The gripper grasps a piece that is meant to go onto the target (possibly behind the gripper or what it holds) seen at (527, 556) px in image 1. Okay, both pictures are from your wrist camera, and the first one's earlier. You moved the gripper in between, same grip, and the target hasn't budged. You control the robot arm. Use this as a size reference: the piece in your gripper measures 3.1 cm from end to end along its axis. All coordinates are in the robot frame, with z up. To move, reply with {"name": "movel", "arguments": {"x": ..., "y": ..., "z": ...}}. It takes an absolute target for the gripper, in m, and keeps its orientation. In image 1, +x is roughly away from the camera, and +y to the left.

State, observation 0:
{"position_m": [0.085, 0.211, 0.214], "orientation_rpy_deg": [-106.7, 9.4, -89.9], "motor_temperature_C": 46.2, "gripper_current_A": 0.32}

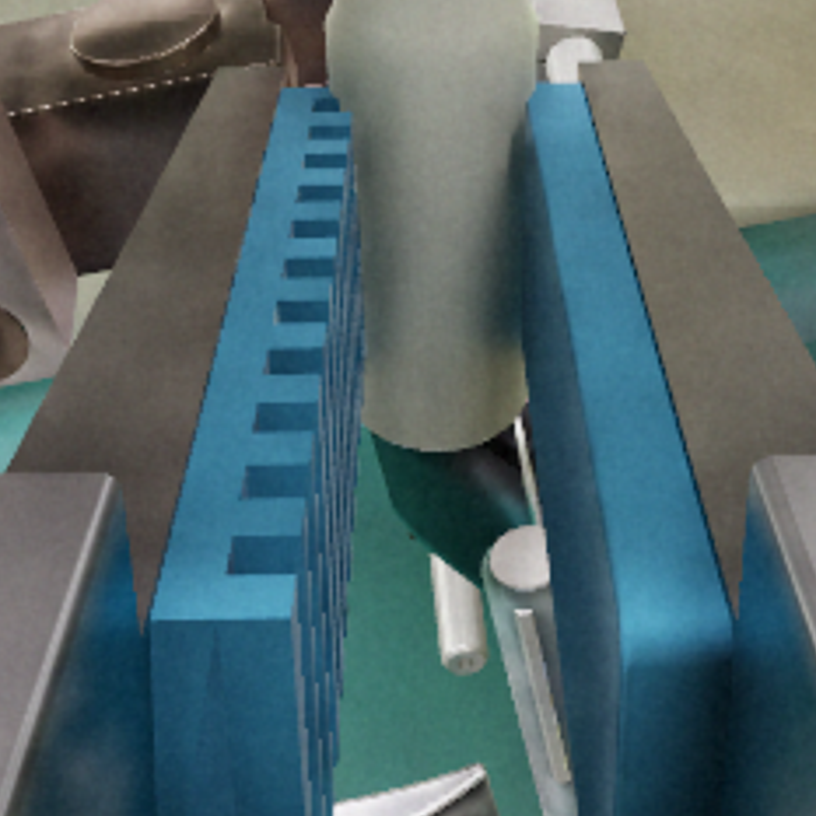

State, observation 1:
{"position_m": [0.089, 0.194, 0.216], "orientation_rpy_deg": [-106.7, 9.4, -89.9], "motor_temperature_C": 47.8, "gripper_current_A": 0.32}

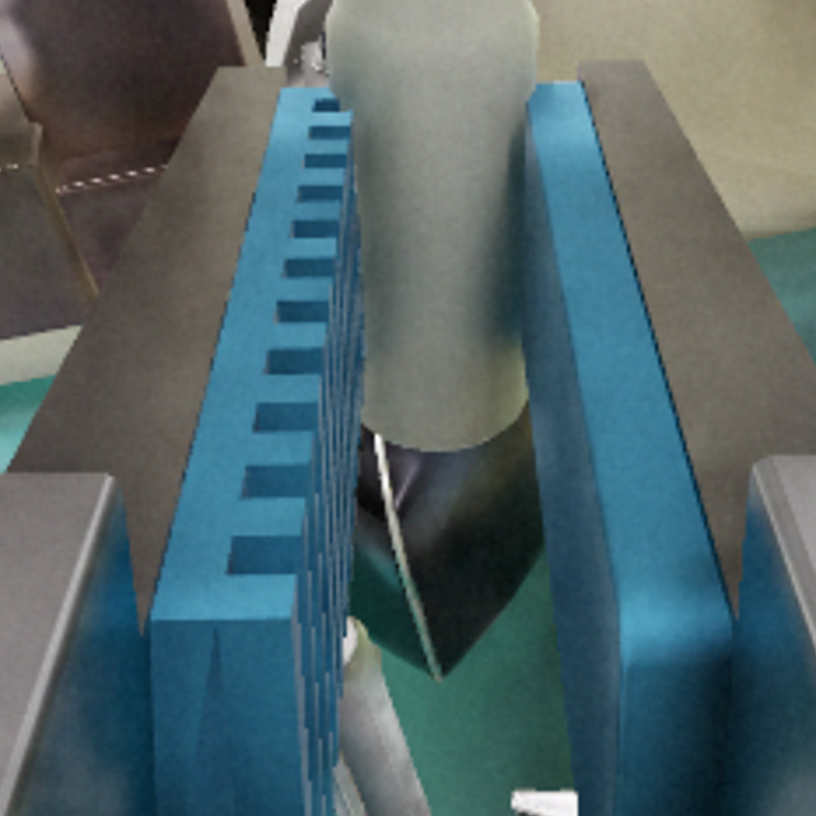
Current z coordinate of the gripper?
0.216
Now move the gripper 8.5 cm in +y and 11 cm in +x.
{"name": "movel", "arguments": {"x": 0.199, "y": 0.279, "z": 0.216}}
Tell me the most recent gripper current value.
0.32 A
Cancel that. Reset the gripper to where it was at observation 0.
{"name": "movel", "arguments": {"x": 0.085, "y": 0.211, "z": 0.214}}
